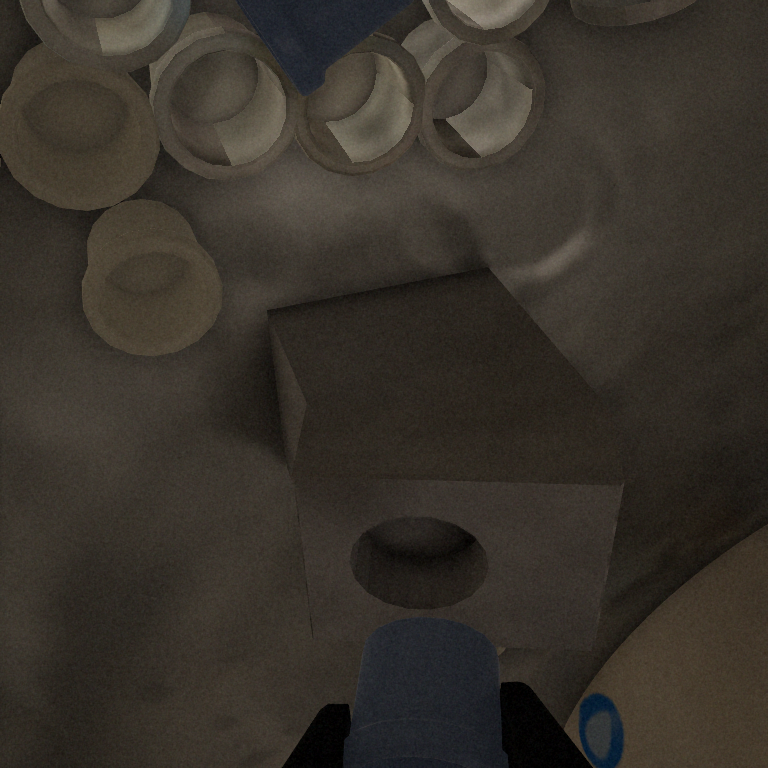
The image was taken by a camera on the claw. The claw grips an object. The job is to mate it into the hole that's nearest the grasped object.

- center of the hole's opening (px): (418, 565)
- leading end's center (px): (430, 652)
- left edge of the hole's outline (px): (349, 561)
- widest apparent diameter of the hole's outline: 140 px
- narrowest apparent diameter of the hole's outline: 92 px
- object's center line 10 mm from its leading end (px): (425, 730)
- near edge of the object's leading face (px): (432, 614)
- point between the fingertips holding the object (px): (425, 731)
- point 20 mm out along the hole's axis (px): (412, 682)
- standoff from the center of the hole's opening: 21.9 mm
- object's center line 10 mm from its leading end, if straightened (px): (428, 726)
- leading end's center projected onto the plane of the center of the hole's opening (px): (435, 523)

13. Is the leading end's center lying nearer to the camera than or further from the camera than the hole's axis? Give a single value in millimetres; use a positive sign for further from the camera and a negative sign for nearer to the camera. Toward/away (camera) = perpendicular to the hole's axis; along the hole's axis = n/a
-9.1

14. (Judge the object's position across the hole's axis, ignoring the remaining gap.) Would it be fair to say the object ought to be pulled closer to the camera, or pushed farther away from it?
pushed

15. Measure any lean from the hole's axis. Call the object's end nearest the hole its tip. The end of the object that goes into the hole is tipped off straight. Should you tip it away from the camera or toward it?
away

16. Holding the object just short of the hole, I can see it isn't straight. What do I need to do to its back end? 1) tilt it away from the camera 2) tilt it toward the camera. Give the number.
2
